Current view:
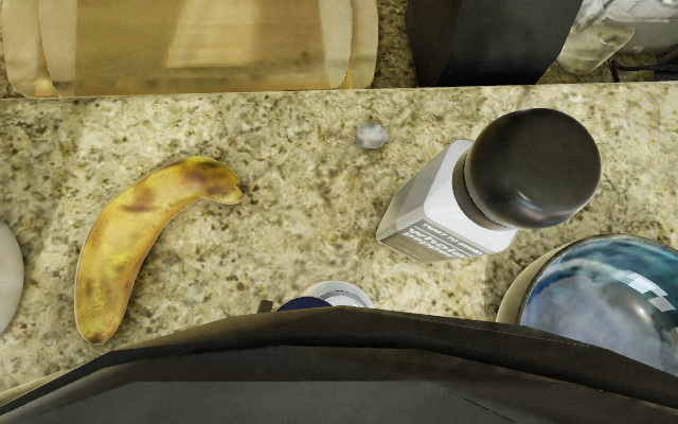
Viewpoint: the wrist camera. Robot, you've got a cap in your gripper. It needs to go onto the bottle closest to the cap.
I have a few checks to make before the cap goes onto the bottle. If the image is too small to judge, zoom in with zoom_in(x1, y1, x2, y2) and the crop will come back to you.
zoom_in(200, 164, 460, 424)
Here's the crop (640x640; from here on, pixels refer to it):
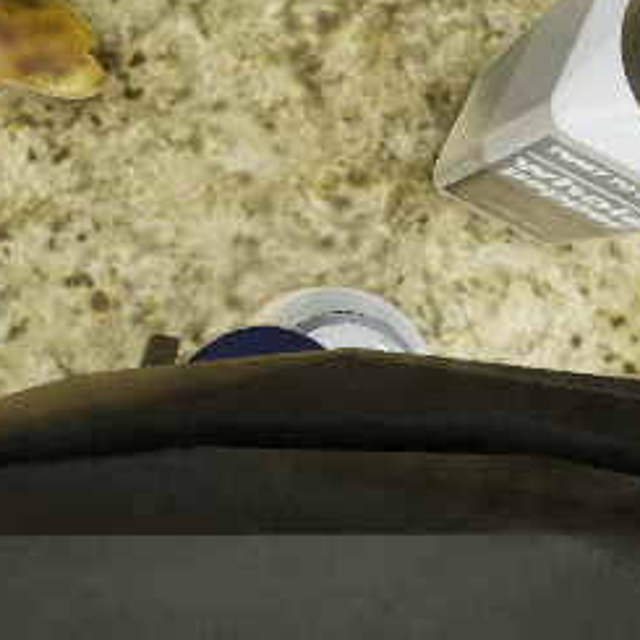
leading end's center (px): (260, 425)
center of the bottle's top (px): (346, 403)
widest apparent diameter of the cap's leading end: 209 px
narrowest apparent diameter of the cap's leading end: 196 px
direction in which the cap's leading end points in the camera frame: [-0.15, 0.16, 0.98]
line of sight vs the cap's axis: 11°
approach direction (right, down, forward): [-0.11, 0.20, 0.97]
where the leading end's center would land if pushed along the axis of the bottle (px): (259, 413)
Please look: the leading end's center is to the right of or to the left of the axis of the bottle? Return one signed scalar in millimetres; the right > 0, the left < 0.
-18.8
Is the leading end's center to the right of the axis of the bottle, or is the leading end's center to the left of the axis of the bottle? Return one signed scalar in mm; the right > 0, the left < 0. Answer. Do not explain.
-18.8
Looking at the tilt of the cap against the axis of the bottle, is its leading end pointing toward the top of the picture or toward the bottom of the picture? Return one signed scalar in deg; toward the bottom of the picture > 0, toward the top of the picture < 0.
-2
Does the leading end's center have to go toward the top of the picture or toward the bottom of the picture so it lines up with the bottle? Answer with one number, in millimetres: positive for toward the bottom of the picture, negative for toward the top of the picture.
-1.8
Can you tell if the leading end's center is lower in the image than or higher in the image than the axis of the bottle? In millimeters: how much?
lower, 1.8 mm
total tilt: 3°
